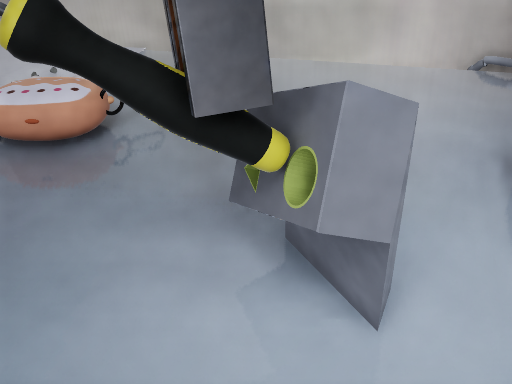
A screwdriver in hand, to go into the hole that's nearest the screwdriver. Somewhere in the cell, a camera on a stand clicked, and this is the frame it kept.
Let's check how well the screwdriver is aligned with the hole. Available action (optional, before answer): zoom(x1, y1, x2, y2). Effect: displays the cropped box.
zoom(120, 40, 370, 290)
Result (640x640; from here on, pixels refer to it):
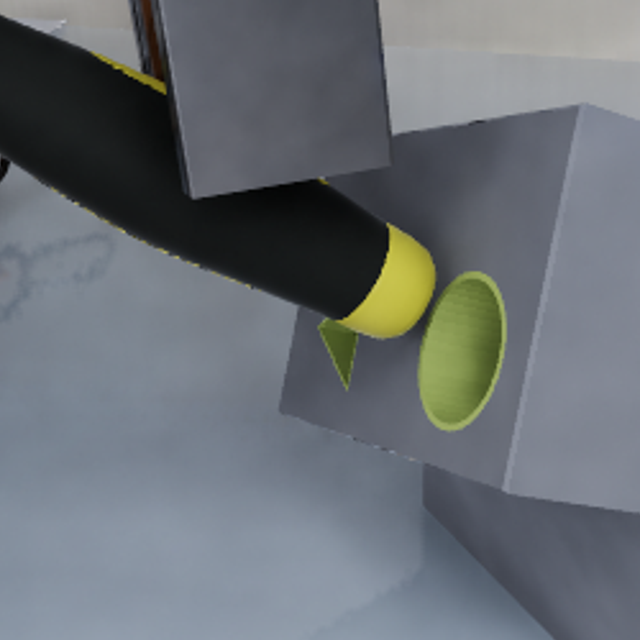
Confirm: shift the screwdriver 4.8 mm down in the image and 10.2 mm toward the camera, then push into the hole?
Not yet. Tilt the screwdriver's back end 14 degrees down in the image, pivoting on its leading end. Then make that move, and slide it straight in.
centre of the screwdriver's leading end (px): (415, 301)
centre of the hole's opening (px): (459, 350)
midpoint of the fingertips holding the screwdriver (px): (263, 140)
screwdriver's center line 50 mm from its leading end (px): (49, 107)
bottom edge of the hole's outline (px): (444, 423)
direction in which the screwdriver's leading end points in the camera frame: [0.81, 0.38, 0.45]
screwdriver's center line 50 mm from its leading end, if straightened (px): (14, 212)
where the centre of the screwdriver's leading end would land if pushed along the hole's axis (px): (427, 303)
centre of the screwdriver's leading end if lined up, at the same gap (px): (447, 348)
